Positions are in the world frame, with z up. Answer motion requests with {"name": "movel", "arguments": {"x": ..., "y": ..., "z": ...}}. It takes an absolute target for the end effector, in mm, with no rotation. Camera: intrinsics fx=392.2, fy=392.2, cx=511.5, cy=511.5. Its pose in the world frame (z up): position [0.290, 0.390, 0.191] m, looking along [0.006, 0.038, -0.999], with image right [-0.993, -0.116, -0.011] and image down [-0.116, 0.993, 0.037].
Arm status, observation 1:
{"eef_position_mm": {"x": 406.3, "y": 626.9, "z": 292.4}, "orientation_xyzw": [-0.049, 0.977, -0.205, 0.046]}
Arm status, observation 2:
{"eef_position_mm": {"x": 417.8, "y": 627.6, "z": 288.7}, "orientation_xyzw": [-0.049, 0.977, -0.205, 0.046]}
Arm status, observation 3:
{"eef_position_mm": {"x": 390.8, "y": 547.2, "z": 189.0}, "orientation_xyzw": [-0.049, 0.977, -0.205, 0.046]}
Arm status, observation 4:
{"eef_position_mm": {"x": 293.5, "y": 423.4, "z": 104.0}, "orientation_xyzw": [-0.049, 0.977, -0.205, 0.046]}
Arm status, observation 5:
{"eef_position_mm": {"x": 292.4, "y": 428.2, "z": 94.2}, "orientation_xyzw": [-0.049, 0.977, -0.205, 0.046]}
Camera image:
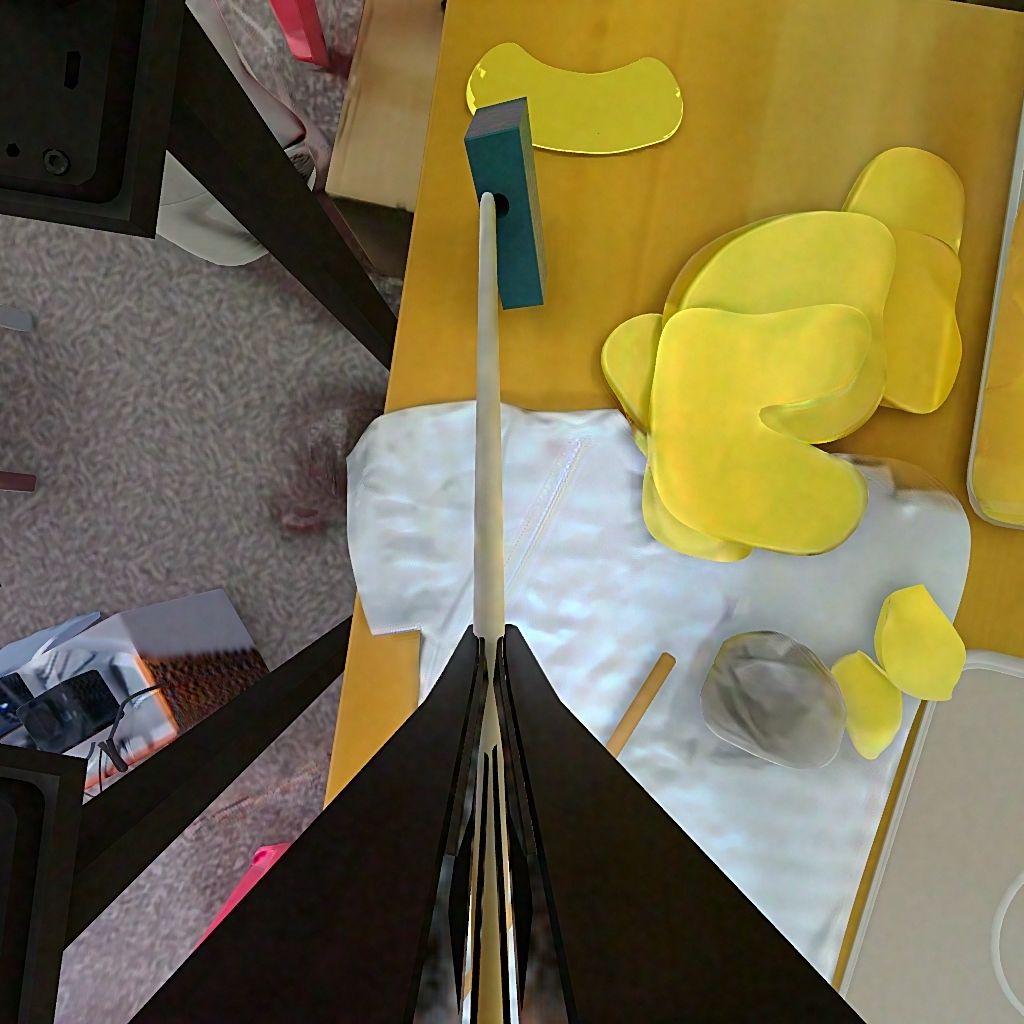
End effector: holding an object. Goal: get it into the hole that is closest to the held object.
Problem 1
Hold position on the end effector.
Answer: {"name": "movel", "arguments": {"x": 292.4, "y": 428.2, "z": 94.2}}
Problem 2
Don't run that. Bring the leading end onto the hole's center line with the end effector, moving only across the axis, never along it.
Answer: {"name": "movel", "arguments": {"x": 289.4, "y": 430.9, "z": 89.9}}
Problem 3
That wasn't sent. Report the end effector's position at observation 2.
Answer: {"x": 417.8, "y": 627.6, "z": 288.7}
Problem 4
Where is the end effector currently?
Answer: {"x": 292.4, "y": 428.2, "z": 94.2}
